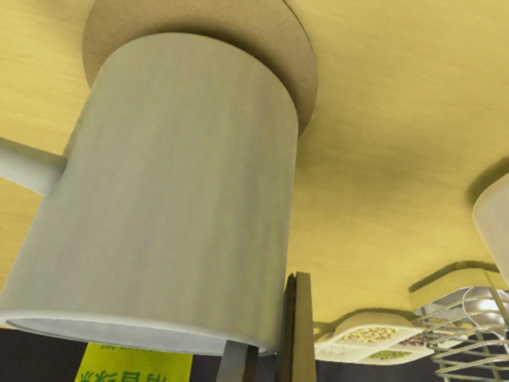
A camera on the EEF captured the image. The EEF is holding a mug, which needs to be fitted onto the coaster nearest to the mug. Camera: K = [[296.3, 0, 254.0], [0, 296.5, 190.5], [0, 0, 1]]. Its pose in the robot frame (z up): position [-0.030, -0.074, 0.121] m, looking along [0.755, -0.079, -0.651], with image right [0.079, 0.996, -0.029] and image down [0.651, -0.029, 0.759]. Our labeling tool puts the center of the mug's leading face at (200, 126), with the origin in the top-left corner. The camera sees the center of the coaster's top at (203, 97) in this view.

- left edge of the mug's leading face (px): (98, 96)
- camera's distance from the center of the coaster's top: 14.1 cm
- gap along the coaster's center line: 7 mm
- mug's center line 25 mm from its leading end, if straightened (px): (191, 164)
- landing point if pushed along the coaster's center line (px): (202, 117)

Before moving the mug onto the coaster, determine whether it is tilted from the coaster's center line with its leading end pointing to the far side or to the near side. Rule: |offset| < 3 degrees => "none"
near side

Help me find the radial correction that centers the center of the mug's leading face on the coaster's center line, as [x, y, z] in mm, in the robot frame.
[-10.4, 2.5, 0.0]

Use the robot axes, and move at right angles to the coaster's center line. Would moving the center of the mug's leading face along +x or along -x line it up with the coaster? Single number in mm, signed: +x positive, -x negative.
-10

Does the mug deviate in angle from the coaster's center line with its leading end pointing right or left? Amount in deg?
0.1 degrees right

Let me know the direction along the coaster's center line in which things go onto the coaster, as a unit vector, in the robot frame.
[0.00, 0.00, -1.00]

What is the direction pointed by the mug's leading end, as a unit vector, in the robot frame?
[-0.13, 0.06, -0.99]

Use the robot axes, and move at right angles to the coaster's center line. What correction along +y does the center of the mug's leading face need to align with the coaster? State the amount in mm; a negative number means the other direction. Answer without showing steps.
3

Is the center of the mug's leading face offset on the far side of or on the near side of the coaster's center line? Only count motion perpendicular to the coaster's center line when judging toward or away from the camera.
far side

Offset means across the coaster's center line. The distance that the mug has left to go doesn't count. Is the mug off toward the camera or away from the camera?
away from the camera

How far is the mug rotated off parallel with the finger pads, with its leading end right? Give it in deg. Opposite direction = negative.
-4.0
